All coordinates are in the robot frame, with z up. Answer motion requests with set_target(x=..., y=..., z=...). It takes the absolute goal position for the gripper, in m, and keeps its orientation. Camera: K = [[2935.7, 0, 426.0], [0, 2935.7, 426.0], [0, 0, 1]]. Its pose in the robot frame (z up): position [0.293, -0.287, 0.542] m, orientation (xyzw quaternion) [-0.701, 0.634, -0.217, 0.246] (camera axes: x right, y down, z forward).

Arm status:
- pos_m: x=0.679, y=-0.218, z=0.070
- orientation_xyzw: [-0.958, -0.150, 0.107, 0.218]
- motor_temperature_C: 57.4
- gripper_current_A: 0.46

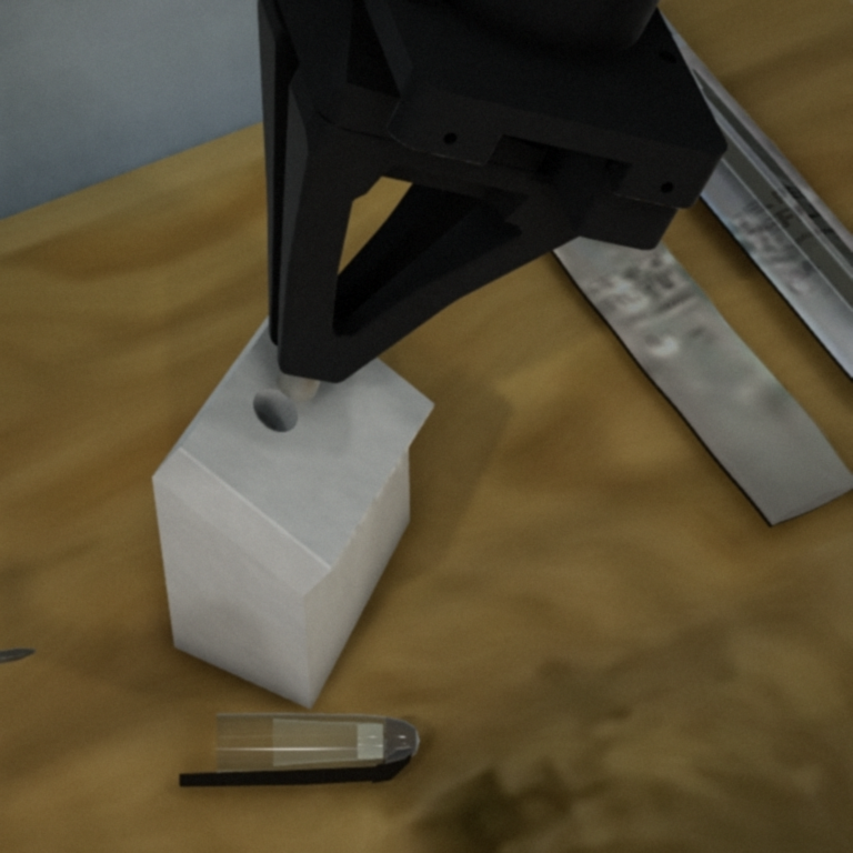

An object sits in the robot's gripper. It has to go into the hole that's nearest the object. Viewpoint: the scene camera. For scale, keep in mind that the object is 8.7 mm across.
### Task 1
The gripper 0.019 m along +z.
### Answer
set_target(x=0.679, y=-0.218, z=0.089)

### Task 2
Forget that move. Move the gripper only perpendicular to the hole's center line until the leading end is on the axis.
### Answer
set_target(x=0.672, y=-0.215, z=0.072)
